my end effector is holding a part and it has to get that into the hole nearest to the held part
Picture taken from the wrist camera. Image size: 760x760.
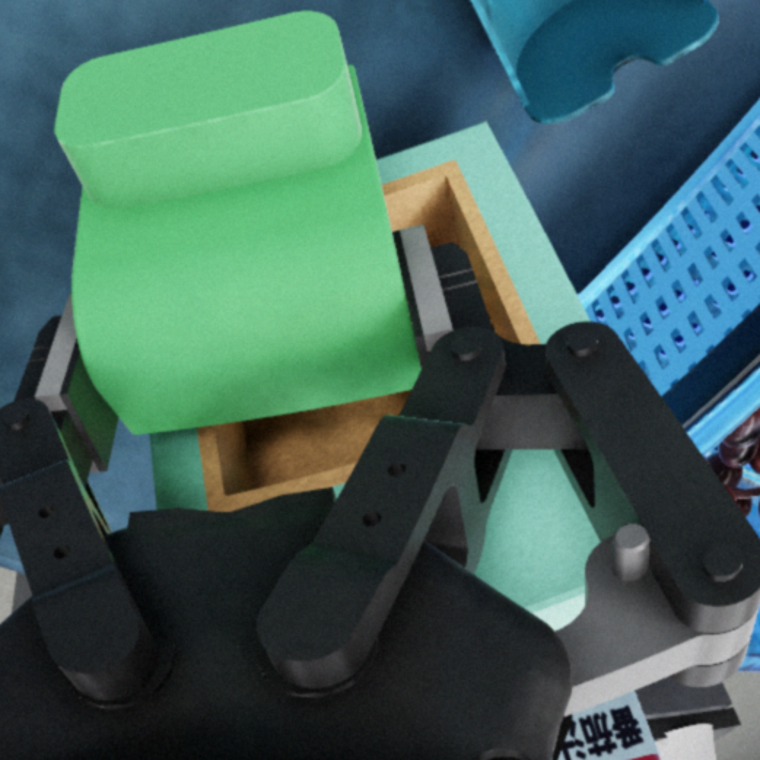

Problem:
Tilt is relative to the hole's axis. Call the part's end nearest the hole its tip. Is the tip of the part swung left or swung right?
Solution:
It's swung left.

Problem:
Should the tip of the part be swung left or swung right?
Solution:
It should be swung right.

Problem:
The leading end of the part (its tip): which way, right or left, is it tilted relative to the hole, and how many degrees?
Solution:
Left, 2°

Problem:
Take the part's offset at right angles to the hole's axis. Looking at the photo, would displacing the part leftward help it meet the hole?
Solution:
No

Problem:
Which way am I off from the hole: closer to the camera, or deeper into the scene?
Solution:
Deeper into the scene.

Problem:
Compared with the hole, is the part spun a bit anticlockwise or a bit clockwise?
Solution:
clockwise
